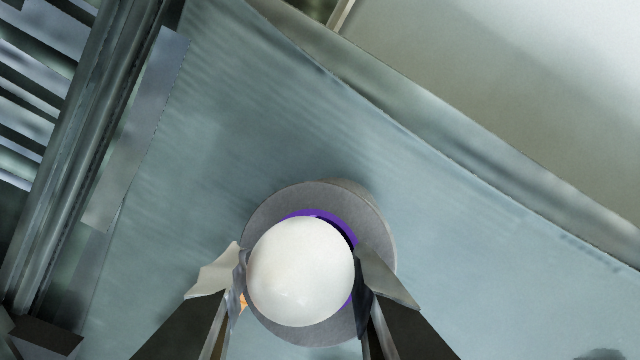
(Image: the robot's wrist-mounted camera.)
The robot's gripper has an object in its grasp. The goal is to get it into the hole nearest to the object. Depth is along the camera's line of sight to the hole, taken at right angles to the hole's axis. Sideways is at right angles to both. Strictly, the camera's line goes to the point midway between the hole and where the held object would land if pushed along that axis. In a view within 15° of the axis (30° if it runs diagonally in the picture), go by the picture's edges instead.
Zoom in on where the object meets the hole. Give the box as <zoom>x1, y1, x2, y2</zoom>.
<zoom>200, 140, 410, 350</zoom>
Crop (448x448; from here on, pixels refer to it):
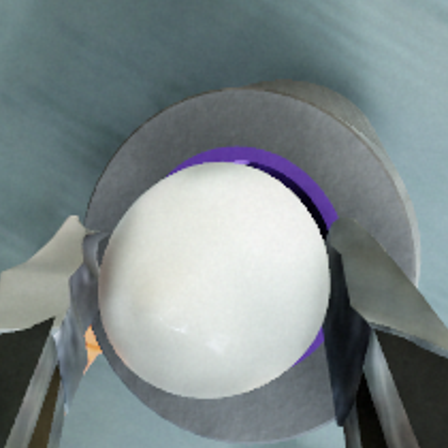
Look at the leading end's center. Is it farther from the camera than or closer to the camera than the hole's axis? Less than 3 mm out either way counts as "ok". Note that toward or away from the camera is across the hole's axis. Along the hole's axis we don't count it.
ok
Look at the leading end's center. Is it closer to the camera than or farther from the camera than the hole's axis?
closer
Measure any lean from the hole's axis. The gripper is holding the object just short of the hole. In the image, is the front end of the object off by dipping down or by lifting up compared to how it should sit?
up
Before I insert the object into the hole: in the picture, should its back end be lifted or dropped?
Lifted
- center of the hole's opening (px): (236, 259)
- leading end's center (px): (224, 271)
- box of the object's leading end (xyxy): [124, 162, 331, 383]
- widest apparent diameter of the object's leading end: 223 px
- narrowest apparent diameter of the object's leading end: 205 px
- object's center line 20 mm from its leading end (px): (186, 293)
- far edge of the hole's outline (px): (149, 293)
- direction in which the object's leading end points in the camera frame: [0.24, 0.08, 0.97]
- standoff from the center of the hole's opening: 16 mm
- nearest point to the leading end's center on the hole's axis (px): (211, 269)
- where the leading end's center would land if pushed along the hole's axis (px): (247, 261)
